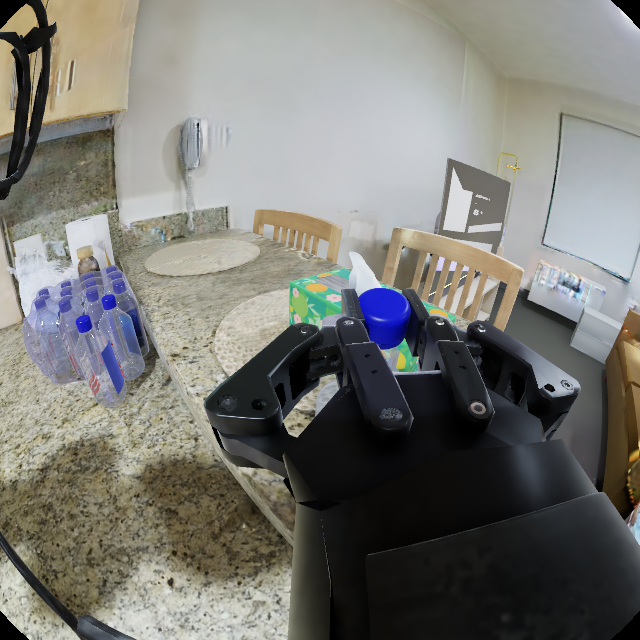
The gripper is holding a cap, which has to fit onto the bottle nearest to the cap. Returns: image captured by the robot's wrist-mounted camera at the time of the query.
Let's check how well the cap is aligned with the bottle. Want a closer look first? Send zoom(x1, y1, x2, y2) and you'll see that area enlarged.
zoom(320, 270, 430, 380)
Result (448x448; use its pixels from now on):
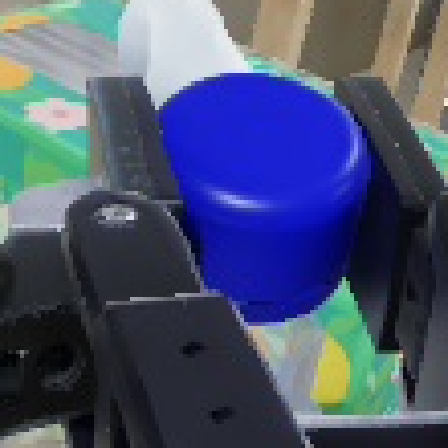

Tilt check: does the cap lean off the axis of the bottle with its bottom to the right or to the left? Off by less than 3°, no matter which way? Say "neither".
neither

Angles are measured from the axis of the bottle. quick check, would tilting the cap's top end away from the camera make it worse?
no
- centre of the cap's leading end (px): (242, 245)
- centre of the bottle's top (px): (243, 317)
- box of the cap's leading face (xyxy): [136, 173, 346, 326]
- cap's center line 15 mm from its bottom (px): (256, 163)
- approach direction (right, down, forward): [-0.05, 0.87, 0.49]
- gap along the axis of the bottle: 11.6 mm
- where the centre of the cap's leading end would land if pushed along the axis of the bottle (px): (230, 315)
